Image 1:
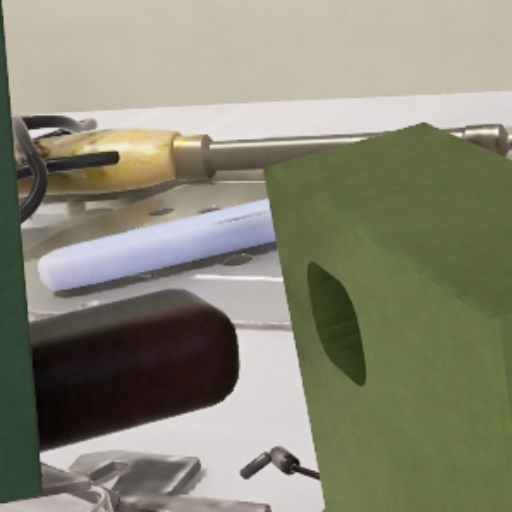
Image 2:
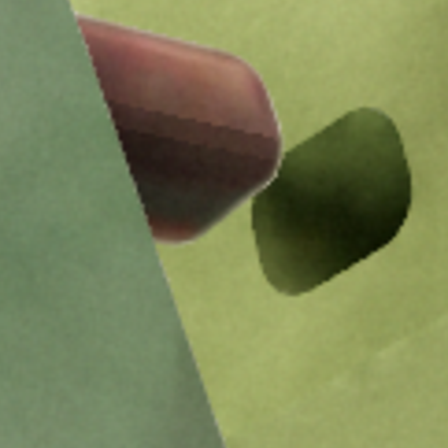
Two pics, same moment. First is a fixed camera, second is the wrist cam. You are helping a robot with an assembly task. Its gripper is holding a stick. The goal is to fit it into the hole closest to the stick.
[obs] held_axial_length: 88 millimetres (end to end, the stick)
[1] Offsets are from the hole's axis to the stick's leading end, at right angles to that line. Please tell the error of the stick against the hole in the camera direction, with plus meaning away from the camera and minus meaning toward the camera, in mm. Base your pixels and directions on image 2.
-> -2.1 mm
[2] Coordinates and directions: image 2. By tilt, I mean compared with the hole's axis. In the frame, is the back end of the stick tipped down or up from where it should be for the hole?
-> down
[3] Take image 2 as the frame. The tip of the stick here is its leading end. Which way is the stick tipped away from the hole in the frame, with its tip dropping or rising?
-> rising
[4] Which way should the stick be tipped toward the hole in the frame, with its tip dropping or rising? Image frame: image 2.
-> dropping
